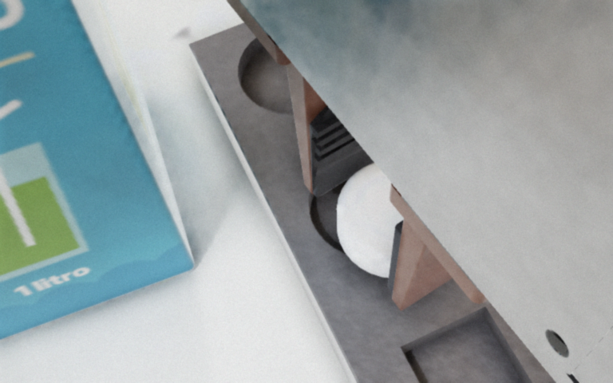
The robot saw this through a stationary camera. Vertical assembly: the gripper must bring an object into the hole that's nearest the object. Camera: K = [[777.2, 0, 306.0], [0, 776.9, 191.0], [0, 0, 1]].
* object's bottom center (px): [393, 227]
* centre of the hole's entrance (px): [371, 201]
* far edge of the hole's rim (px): [374, 148]
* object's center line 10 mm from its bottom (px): [395, 210]
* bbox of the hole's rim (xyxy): [308, 148, 433, 258]
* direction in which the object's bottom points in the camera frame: [0.06, 0.48, 0.88]
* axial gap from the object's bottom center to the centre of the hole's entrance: 5 mm
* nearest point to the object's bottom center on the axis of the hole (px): [371, 193]
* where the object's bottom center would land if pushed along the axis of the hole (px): [392, 234]

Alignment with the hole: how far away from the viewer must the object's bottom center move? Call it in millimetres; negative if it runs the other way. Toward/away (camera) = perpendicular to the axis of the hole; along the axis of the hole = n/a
11

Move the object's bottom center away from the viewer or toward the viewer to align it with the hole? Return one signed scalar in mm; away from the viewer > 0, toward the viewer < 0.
11

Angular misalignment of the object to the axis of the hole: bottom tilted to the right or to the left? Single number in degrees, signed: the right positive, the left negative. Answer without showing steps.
-0.3

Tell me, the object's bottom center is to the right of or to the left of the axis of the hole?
right

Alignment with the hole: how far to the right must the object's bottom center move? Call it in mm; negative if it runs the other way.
-7
